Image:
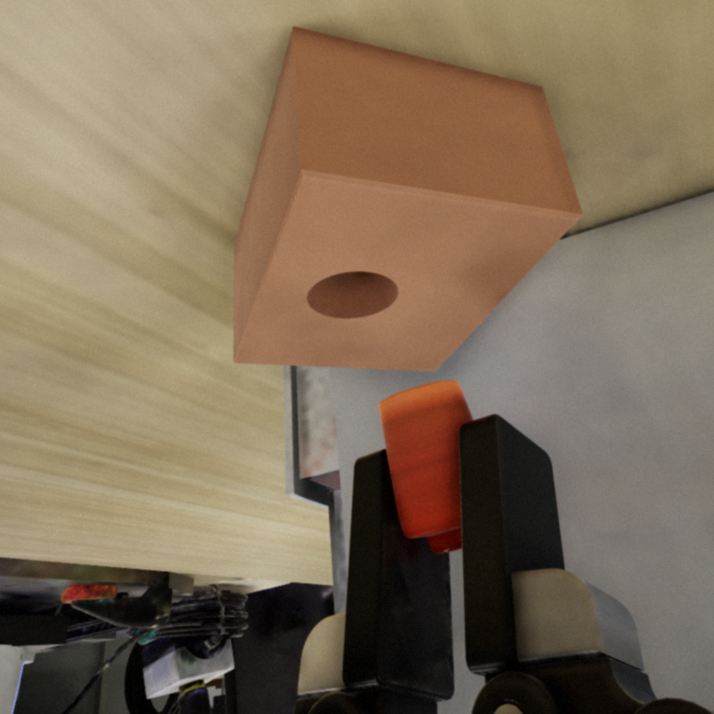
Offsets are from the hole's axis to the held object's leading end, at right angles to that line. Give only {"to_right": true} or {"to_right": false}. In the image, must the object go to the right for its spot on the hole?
{"to_right": false}
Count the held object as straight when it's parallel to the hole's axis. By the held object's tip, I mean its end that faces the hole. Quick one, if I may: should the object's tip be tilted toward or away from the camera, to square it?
Away
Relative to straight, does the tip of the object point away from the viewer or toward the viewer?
toward
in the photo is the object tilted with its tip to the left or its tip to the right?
left
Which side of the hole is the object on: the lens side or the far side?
the lens side
